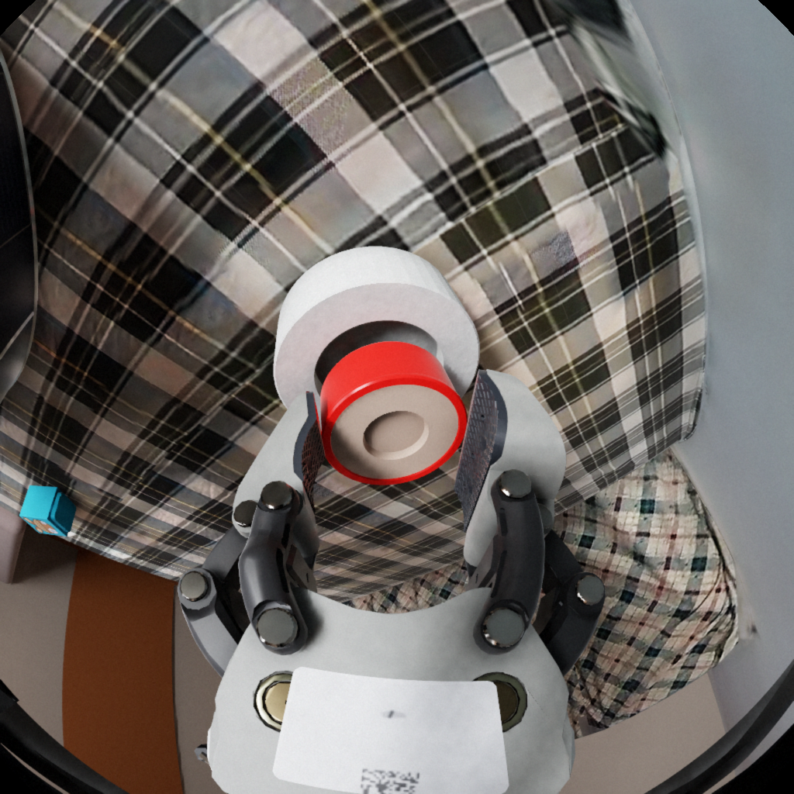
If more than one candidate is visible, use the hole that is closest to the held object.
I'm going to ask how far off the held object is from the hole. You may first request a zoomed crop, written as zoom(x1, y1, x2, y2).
zoom(250, 290, 500, 540)
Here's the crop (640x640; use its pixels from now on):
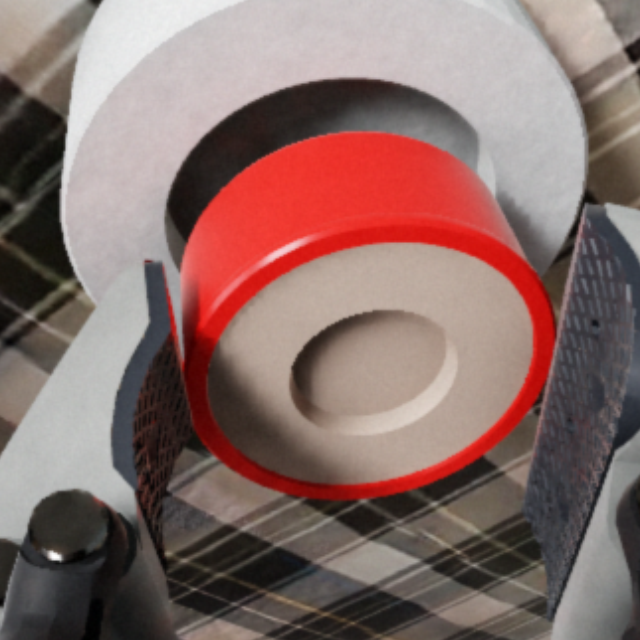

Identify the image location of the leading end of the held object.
x=346, y=271

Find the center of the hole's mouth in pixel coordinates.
x=333, y=219

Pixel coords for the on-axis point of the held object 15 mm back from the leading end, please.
x=363, y=334

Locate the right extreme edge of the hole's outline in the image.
x=495, y=182

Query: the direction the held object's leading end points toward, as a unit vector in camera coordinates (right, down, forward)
[-0.19, -0.61, 0.77]

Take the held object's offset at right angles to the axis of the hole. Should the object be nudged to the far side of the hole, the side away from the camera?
No

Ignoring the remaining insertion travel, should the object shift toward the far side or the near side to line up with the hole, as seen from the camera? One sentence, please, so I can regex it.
It should shift toward the near side.

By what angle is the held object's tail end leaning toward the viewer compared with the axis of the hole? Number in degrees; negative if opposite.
7

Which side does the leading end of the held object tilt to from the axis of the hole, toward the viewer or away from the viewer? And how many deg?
7 deg away

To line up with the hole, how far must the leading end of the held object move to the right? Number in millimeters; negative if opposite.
-0.1

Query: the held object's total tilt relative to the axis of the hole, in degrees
7
